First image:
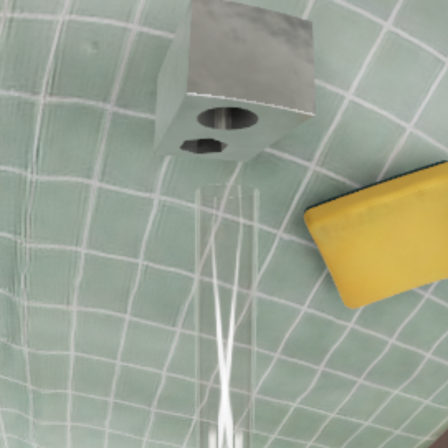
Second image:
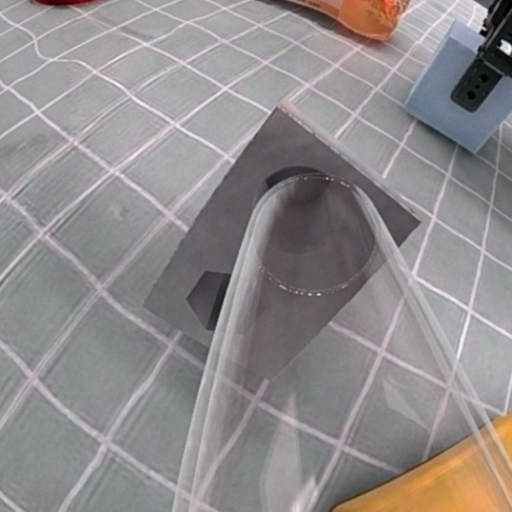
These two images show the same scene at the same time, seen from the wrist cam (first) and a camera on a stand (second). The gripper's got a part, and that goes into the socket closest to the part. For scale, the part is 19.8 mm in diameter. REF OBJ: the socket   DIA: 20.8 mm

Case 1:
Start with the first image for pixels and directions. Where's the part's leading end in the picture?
(227, 190)
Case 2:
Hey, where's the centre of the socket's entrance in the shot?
(227, 119)
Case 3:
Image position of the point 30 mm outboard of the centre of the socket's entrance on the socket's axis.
(226, 198)
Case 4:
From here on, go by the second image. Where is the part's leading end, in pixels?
(314, 237)
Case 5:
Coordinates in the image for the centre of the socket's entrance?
(298, 211)
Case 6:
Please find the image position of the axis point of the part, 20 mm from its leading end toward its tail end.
(322, 316)
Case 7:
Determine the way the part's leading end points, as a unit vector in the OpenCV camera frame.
[-0.11, -0.37, 0.92]
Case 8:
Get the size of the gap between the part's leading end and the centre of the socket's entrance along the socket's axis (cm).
2.8
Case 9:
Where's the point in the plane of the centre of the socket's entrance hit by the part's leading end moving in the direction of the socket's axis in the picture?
(309, 187)
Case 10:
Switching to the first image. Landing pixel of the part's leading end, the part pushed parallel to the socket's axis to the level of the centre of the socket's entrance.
(228, 112)
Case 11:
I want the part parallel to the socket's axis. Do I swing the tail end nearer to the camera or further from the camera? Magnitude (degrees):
1° nearer
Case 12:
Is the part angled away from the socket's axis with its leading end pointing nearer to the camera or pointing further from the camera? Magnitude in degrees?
1° nearer
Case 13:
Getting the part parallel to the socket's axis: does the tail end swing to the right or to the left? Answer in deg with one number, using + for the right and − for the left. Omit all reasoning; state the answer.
0
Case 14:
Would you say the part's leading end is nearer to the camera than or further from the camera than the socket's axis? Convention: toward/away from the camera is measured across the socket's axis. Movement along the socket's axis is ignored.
nearer
